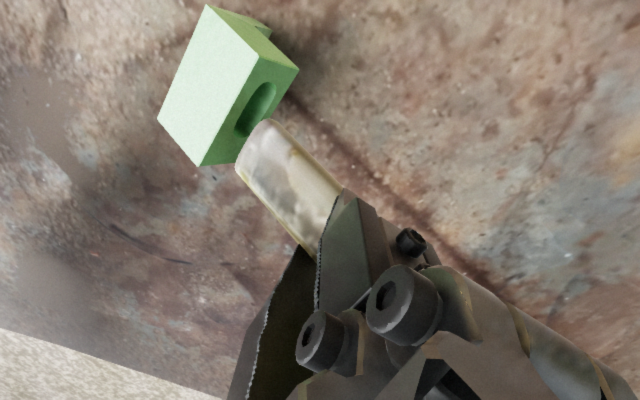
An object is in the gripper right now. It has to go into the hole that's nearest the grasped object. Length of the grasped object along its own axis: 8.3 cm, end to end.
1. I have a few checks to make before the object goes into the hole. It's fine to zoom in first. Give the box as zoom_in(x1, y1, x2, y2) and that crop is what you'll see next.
zoom_in(130, 0, 380, 250)
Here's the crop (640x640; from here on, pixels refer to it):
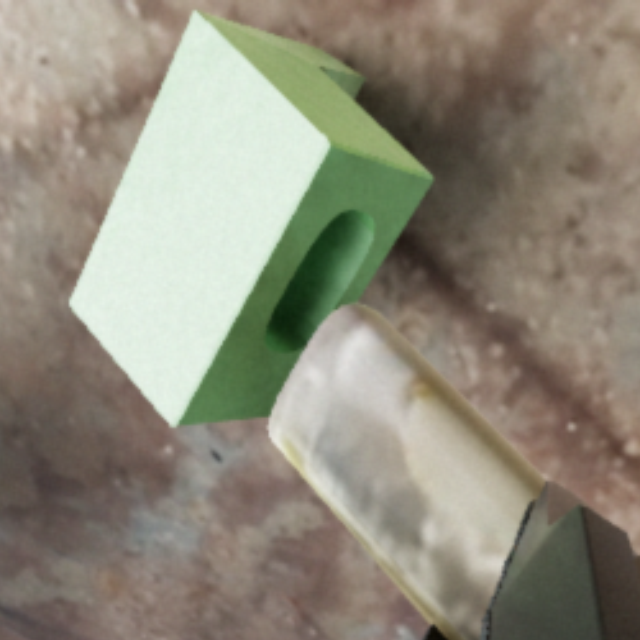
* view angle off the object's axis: 55 degrees

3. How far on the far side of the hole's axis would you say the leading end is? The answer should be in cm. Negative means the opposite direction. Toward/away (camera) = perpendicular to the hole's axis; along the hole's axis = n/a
-0.37

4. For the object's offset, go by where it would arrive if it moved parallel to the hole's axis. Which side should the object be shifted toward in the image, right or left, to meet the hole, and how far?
Right, 8.7 mm

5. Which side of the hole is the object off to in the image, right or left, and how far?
Left, 8.7 mm
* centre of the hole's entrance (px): (319, 285)
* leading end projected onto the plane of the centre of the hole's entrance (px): (265, 316)
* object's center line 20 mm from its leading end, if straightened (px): (409, 472)
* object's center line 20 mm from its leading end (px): (406, 466)

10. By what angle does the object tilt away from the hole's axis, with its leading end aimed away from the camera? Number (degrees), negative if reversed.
7

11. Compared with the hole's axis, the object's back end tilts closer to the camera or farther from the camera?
closer
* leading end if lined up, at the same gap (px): (370, 339)
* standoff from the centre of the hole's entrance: 1.19 cm
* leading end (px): (317, 372)
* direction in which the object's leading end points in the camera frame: [-0.65, -0.67, 0.35]
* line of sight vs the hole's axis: 58 degrees
